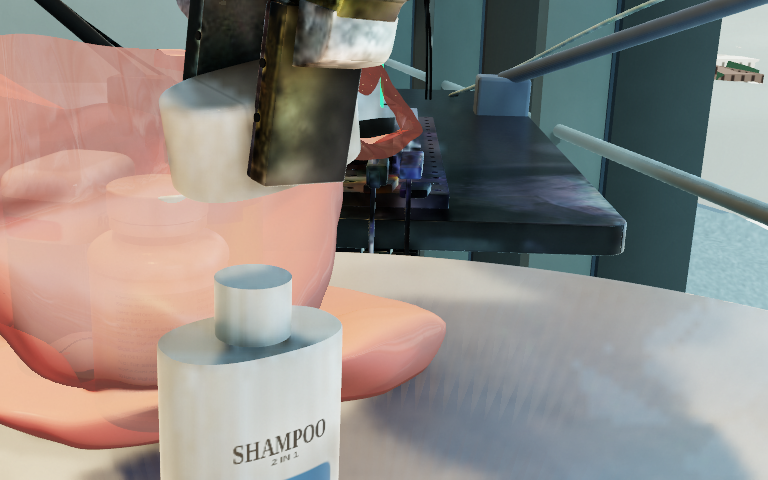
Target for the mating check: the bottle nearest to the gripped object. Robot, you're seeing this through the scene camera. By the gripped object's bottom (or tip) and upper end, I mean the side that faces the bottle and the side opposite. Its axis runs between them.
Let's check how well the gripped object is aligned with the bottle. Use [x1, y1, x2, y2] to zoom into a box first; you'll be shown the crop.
[130, 110, 390, 370]
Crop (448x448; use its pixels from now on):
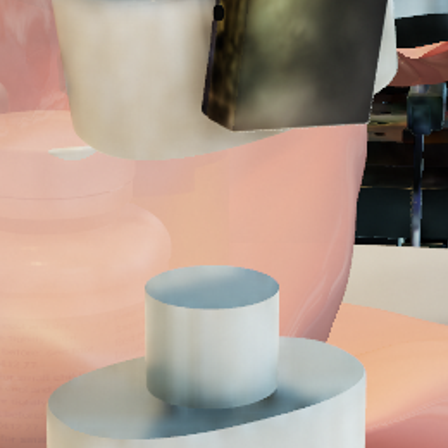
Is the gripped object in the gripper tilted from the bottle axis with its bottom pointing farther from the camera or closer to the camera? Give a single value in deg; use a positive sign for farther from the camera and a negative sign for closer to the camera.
12
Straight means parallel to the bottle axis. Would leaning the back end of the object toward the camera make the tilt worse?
Yes
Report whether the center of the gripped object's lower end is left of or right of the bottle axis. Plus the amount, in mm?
right, 4 mm
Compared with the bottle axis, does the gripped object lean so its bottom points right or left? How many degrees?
right, 7°
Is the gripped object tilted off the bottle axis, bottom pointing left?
no
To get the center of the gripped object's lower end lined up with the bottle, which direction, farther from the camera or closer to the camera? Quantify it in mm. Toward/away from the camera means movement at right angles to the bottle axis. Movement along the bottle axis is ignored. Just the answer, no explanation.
closer, 6 mm
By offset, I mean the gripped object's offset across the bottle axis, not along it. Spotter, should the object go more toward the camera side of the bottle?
Yes
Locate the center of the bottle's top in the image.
[212, 286]
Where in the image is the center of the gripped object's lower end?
[240, 94]
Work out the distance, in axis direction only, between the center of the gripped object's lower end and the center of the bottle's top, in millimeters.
25 mm
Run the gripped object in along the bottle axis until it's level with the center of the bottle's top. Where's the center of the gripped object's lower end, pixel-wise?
[238, 272]
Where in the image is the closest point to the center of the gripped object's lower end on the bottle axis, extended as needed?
[213, 103]
